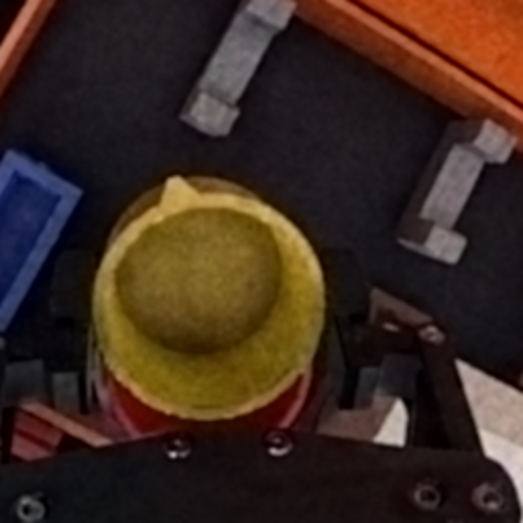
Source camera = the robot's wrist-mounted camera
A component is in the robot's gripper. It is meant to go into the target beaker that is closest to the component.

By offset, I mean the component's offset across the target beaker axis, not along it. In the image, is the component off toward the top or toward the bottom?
Top
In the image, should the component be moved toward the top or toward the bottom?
Bottom
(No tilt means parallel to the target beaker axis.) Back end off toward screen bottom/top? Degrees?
Toward screen bottom, 2°
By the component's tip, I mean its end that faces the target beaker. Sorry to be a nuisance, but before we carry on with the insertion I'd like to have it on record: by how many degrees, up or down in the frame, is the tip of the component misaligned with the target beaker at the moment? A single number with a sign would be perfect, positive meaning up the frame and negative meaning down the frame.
+2°
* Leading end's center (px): (198, 271)
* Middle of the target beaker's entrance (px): (210, 369)
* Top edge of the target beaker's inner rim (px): (211, 276)
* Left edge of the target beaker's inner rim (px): (114, 372)
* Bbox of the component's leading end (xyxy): [103, 177, 291, 362]
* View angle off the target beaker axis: 17°
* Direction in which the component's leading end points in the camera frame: [0.02, 0.03, 1.00]
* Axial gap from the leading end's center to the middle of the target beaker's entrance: 0.0089 m
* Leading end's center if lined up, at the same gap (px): (215, 378)
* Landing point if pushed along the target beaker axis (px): (193, 266)
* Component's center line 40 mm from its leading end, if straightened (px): (223, 300)
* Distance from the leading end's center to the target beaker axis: 0.0287 m
